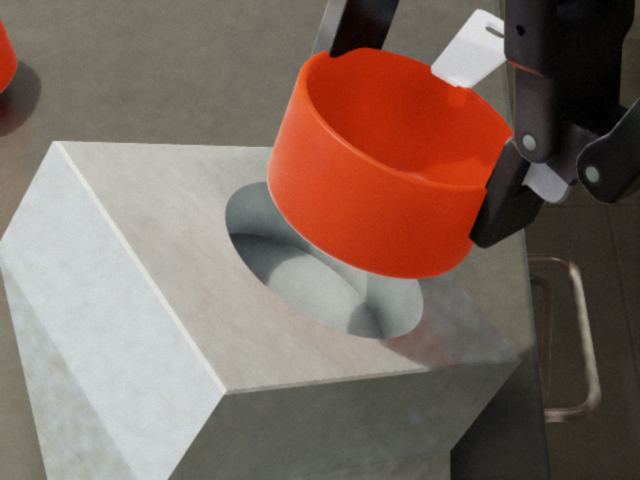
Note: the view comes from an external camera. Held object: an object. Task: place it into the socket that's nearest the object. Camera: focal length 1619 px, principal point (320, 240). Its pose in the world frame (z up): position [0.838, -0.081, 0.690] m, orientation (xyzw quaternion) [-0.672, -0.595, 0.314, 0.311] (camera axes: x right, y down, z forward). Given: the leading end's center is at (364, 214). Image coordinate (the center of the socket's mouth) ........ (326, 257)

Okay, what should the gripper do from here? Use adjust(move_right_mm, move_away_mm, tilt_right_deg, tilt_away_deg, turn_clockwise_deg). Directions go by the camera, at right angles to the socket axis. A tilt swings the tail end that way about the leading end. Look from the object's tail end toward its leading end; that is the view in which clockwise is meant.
adjust(-2.3, 4.9, 7, 4, 0)
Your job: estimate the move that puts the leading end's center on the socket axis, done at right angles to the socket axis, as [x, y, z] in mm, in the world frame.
[-5.4, 0.0, 0.0]
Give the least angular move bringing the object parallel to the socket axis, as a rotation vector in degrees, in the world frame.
[-8, 0, 0]
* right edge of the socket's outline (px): (419, 320)
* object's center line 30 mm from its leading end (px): (406, 125)
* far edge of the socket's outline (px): (355, 213)
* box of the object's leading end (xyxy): [267, 151, 459, 282]
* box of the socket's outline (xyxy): [225, 181, 422, 338]
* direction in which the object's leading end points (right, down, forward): [-0.35, 0.76, 0.55]
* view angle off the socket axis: 60°
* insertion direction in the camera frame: [-0.48, 0.72, 0.49]
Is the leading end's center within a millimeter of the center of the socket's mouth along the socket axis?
no
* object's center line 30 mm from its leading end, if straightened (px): (421, 130)
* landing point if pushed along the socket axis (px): (327, 269)
